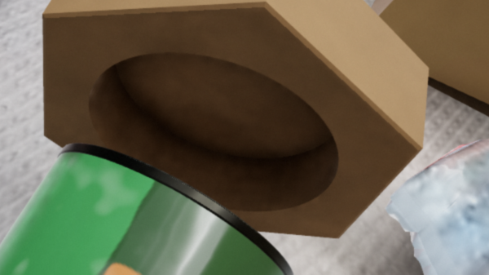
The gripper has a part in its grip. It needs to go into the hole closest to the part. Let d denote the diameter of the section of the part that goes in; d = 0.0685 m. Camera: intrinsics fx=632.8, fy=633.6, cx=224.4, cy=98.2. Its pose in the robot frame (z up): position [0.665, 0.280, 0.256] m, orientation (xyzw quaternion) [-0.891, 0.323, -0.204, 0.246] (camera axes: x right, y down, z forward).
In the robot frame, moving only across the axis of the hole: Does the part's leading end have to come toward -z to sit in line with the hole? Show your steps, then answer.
Move to the right ≈ 2.4 mm, along [0.52, -0.85, 0.01]
Move away from the viewer ≈ 2.4 mm, along [0.00, -0.01, -1.00]
z: 2.4 × 0.01 + 2.4 × -1.0 = -2.4 mm
Final answer: Yes

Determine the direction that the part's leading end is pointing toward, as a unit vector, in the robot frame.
[0.92, 0.34, 0.21]

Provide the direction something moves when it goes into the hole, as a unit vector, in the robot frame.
[0.85, 0.52, 0.00]

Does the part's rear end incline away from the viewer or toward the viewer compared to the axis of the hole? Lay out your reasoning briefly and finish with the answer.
Leading end at [175, 219]
10 mm back along its center line: [155, 253]
If it were straight, that would be at [163, 253]
The difference has a component of 3.3 px away from the viewer
At about 1.56 px/mm, that's 3.3 / 1.56 = 2.1 mm
Its rear end leans asin(2.1 / 10) = 12° that way, so its leading end points toward the viewer
Final answer: Away

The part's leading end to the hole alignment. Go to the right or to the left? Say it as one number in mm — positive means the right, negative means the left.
+2.4

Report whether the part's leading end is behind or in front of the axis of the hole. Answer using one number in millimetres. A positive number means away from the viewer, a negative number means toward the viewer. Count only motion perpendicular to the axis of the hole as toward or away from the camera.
-2.4

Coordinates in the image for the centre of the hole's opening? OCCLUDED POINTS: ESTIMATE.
[209, 142]

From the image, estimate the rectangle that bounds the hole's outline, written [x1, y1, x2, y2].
[89, 52, 337, 211]

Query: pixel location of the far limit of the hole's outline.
[190, 200]

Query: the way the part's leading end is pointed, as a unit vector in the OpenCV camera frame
[0.46, -0.78, 0.42]

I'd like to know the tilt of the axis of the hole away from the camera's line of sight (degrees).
57°

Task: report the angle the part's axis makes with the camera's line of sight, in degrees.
77°

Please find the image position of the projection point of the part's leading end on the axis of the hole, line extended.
[182, 226]

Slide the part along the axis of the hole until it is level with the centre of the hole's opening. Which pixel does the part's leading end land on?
[203, 136]
